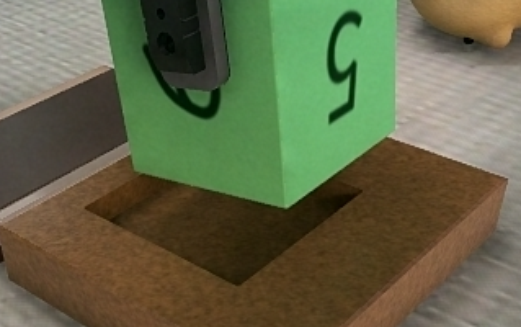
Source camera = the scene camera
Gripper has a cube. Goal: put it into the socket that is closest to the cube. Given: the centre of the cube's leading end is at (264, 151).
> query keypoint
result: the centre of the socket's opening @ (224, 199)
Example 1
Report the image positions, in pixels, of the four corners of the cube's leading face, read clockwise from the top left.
(132, 172), (248, 107), (396, 131), (287, 210)

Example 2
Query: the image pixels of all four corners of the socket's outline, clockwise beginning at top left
(82, 207), (214, 132), (364, 190), (238, 286)

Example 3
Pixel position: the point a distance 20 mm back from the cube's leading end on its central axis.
(259, 95)

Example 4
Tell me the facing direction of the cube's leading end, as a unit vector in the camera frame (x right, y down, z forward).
[0.12, 0.81, 0.57]

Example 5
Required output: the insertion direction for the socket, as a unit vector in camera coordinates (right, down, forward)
[0.02, 0.75, 0.66]

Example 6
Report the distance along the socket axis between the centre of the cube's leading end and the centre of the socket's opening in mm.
12 mm

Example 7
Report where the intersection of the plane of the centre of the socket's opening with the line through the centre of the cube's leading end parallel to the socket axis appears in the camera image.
(264, 182)

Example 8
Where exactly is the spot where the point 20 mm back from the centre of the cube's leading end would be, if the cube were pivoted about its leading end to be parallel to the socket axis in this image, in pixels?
(266, 97)

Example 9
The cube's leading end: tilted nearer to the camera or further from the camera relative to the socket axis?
Nearer

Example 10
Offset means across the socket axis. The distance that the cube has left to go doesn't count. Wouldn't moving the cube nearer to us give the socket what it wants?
Yes

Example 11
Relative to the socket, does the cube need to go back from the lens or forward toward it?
Forward toward the lens, 11 mm.

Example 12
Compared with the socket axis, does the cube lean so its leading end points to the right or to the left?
Right

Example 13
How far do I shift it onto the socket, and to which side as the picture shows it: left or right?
14 mm to the left

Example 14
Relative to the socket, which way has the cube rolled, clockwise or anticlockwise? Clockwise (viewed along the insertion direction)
Anticlockwise
